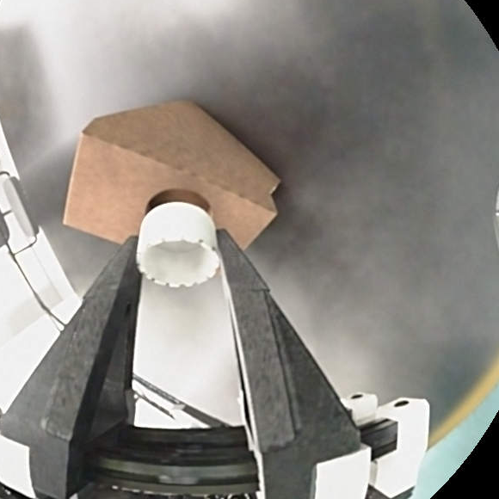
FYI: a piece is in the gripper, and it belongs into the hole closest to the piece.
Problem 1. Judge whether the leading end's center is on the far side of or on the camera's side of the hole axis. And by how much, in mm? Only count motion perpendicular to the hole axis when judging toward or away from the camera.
camera's side, 3.8 mm
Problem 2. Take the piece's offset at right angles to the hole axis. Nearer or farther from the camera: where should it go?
farther
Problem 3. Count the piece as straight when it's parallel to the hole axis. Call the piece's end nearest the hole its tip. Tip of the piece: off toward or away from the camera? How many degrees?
Toward, 2.6°
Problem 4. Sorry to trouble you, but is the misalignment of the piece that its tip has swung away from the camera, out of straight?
No
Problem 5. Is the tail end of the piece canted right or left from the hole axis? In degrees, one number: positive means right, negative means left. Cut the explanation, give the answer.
1.8
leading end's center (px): (178, 229)
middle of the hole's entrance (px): (178, 216)
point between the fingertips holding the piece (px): (177, 234)
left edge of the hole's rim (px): (144, 213)
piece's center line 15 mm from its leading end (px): (178, 257)
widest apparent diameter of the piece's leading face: 71 px
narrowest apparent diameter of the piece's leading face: 49 px
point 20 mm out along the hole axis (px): (176, 248)
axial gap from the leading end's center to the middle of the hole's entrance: 12.6 mm
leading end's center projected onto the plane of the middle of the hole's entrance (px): (179, 209)
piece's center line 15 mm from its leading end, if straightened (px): (176, 256)
